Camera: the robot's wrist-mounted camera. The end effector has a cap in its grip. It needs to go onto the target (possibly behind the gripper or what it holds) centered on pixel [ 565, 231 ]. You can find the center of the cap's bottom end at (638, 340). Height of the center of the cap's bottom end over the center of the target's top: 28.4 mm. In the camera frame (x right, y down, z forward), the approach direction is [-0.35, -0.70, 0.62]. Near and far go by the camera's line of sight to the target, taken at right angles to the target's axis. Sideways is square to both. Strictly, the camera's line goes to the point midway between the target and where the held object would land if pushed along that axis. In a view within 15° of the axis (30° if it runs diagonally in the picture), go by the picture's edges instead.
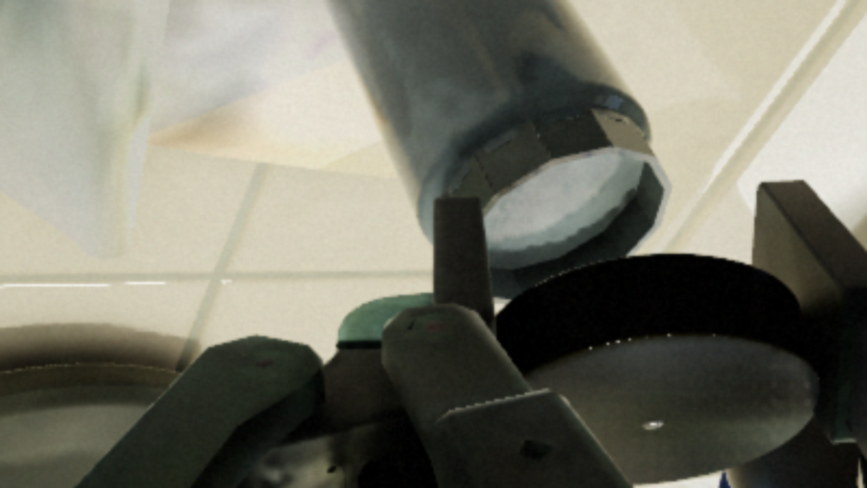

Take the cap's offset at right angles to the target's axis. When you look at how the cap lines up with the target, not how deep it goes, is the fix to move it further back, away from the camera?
Yes
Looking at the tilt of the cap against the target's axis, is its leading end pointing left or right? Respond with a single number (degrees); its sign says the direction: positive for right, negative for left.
18
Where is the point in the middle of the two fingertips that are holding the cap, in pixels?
(615, 247)
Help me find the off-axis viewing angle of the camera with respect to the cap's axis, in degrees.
62°
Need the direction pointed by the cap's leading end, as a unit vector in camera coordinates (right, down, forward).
[-0.04, -0.79, 0.62]
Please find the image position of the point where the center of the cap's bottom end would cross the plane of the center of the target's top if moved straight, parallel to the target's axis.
(557, 193)
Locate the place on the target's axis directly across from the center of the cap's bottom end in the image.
(644, 375)
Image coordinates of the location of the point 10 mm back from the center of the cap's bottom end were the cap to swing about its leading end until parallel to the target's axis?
(672, 400)
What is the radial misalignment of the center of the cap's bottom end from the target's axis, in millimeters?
10.8 mm
